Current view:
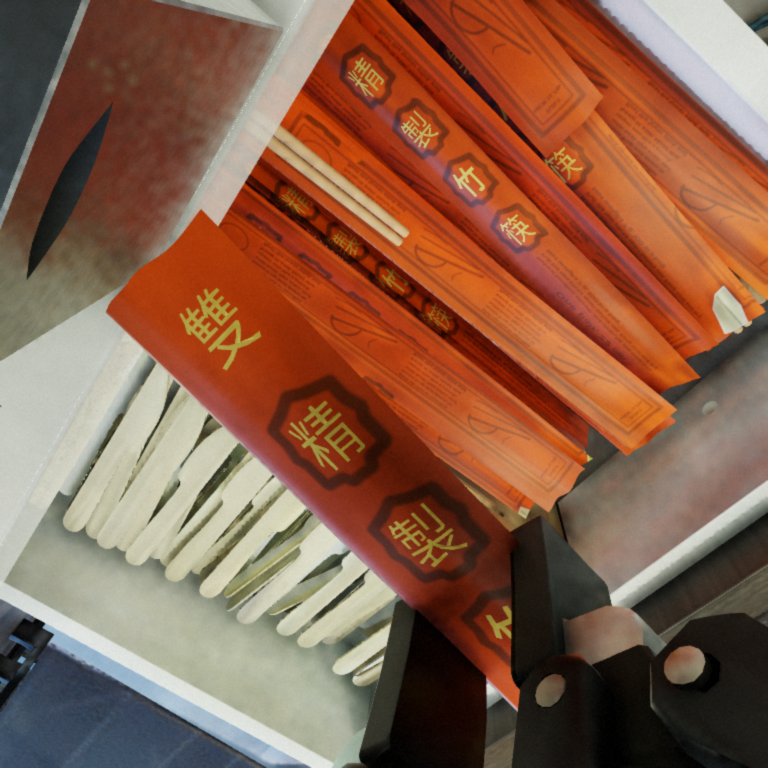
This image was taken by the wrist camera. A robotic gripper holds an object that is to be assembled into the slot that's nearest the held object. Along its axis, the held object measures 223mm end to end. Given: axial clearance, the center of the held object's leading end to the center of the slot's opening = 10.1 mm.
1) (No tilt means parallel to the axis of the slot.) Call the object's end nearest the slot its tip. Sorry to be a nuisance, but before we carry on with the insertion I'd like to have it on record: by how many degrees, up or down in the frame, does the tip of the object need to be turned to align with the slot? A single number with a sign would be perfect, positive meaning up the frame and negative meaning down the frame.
-11°
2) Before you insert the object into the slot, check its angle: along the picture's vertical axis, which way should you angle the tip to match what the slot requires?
Down
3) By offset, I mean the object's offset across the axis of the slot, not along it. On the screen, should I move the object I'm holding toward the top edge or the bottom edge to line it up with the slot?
top
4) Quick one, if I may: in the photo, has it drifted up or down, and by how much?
Down, 0.7 mm
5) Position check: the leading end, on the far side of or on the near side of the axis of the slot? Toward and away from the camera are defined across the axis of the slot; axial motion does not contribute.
Far side
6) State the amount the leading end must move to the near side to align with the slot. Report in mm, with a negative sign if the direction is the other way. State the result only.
15.7
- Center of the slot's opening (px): (65, 197)
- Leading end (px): (148, 260)
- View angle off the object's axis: 77°
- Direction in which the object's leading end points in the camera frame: [-0.68, -0.72, -0.17]
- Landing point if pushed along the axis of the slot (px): (94, 223)
